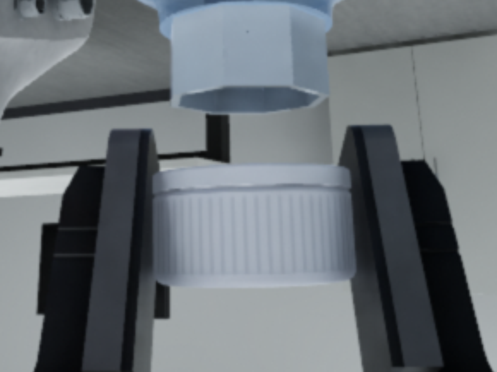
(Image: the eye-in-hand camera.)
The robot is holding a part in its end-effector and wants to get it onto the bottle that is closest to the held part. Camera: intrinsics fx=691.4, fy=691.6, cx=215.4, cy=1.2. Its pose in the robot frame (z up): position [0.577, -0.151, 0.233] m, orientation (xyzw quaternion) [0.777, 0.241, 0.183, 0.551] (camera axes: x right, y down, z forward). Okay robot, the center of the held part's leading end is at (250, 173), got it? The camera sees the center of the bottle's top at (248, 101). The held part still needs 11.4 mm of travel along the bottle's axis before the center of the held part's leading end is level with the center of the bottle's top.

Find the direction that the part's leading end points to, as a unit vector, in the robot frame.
[0.00, 0.00, -1.00]
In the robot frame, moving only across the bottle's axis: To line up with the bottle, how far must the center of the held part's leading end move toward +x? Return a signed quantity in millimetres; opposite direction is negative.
-2.4
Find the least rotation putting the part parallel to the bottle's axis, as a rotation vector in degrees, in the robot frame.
[0, 0, 0]
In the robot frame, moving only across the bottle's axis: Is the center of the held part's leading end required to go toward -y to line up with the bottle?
No
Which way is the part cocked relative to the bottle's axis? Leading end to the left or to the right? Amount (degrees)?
0.2° left
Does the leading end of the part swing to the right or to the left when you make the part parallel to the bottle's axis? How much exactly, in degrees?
0.2° right
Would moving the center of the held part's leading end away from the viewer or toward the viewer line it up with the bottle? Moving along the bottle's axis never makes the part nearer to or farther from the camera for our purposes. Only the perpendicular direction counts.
Toward
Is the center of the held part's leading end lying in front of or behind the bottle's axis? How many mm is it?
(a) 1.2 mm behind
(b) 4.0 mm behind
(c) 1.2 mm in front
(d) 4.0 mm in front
b
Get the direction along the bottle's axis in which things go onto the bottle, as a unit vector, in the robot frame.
[0.00, 0.00, -1.00]
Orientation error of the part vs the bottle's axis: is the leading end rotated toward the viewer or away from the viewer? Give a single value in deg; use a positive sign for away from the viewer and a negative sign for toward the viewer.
-0.1
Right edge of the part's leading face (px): (348, 170)
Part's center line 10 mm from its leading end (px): (252, 235)
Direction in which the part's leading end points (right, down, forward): [-0.02, -0.95, 0.32]
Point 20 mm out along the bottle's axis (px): (252, 225)
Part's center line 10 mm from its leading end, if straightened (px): (252, 235)
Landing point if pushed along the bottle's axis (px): (248, 105)
